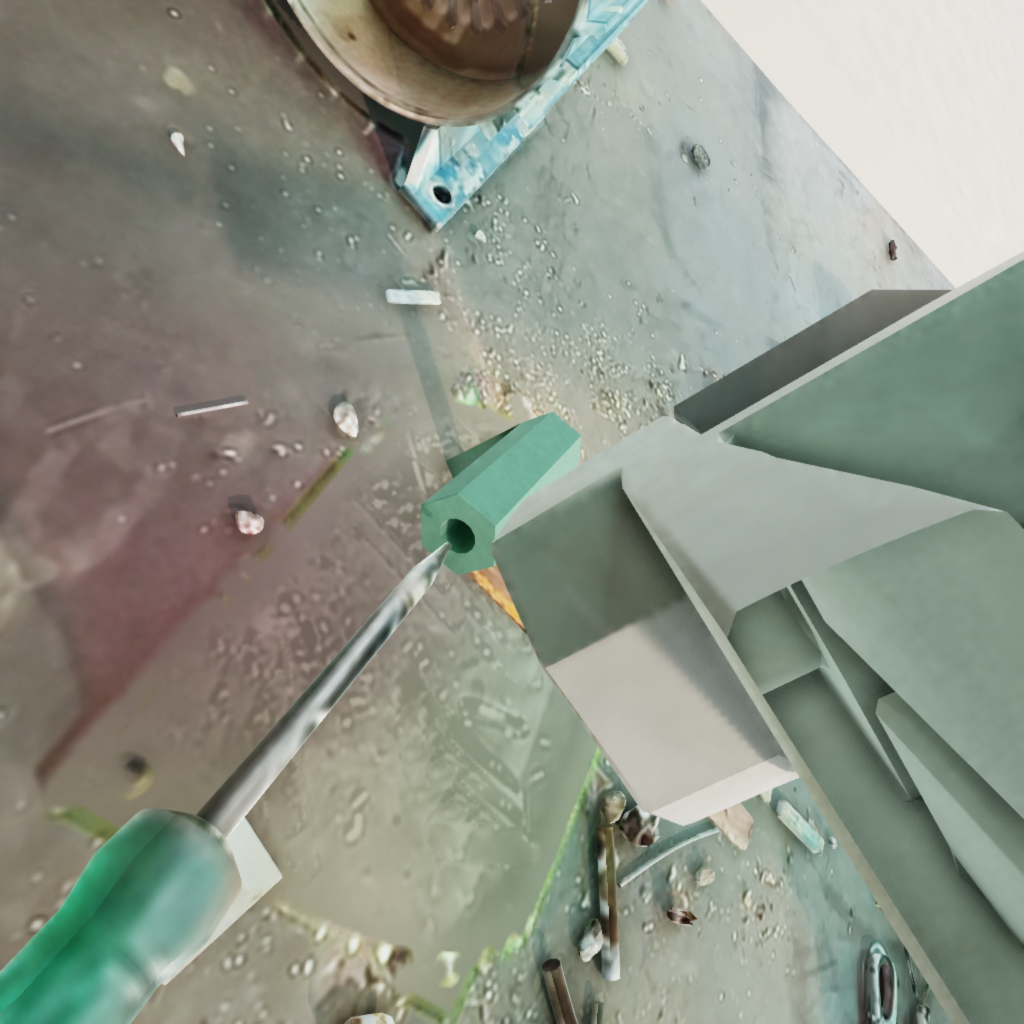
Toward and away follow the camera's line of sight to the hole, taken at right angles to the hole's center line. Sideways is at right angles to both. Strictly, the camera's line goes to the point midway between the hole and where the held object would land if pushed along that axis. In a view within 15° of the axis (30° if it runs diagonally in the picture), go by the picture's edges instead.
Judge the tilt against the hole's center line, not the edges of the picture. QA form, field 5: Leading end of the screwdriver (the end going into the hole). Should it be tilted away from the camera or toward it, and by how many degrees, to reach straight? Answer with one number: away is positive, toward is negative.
-3°
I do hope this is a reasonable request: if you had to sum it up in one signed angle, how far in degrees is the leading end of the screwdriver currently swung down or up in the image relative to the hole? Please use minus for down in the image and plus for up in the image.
+4°
